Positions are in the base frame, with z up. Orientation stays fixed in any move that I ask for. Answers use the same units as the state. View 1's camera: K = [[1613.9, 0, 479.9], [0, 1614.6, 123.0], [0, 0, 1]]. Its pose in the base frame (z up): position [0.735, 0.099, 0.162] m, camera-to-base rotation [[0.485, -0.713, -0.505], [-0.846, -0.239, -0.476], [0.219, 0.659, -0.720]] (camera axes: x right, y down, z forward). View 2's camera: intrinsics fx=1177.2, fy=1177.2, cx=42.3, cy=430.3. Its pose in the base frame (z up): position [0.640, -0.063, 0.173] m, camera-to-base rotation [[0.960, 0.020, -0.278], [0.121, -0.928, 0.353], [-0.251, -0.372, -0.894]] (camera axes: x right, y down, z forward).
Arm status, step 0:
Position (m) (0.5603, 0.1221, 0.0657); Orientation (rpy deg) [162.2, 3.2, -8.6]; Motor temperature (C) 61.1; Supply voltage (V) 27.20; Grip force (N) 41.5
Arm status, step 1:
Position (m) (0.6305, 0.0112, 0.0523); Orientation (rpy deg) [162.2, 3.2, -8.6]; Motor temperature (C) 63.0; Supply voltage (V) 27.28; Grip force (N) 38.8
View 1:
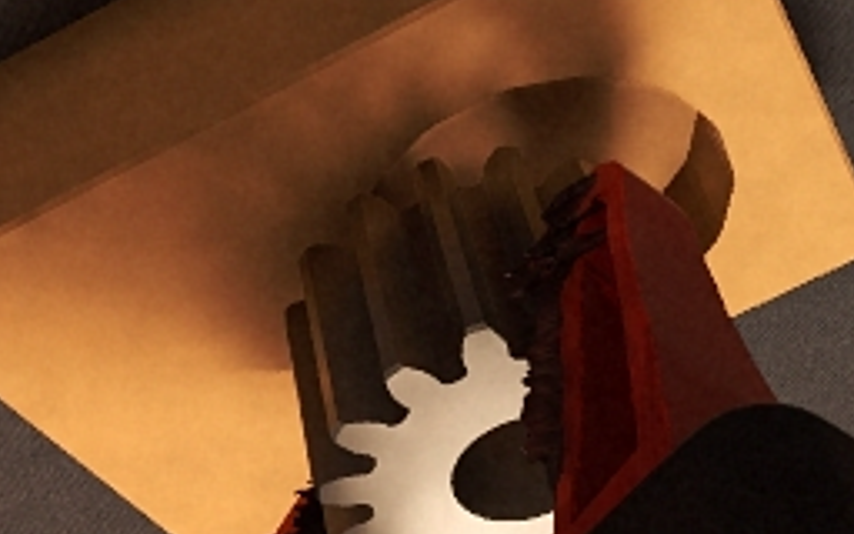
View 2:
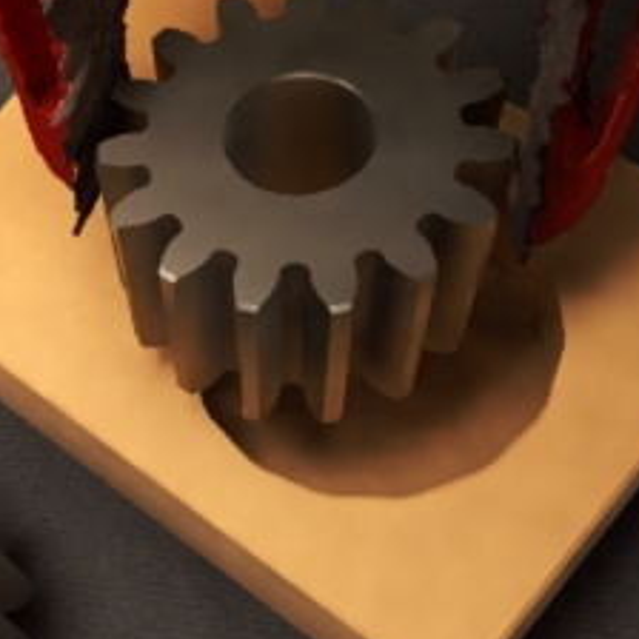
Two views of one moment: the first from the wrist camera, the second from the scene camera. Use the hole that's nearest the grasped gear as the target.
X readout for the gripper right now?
0.6305

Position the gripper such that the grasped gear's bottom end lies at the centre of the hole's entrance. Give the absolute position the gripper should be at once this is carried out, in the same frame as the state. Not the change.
(0.6391, 0.0052, 0.0479)

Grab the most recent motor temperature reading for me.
63.0 C
